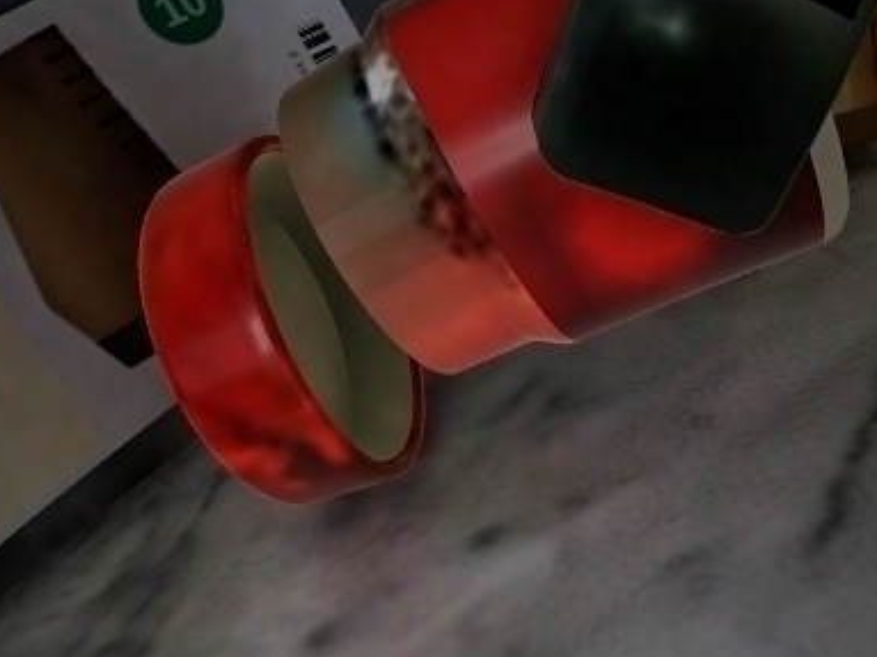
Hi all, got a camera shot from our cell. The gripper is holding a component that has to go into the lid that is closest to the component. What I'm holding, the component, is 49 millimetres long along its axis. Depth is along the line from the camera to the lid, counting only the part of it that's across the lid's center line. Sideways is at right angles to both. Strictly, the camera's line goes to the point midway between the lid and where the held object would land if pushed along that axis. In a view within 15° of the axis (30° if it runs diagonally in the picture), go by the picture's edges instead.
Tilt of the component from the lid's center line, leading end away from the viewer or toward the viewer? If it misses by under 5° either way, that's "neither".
neither
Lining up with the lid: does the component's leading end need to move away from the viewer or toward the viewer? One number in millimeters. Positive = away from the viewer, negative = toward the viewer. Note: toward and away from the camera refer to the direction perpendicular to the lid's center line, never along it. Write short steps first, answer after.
Leading end at (387, 222), lid at (347, 298)
Gap along the axis ≈ 6.4 mm
Pushed straight in, it lands at (341, 241)
Its miss has a component of 17.2 px away from the viewer
Scale that way ≈ 2.8 px/mm
Offset = 17.2 / 2.8 = 6.1 mm
Answer: -6.1
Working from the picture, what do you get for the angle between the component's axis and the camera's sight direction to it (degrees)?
71°
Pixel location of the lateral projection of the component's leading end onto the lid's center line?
(395, 280)
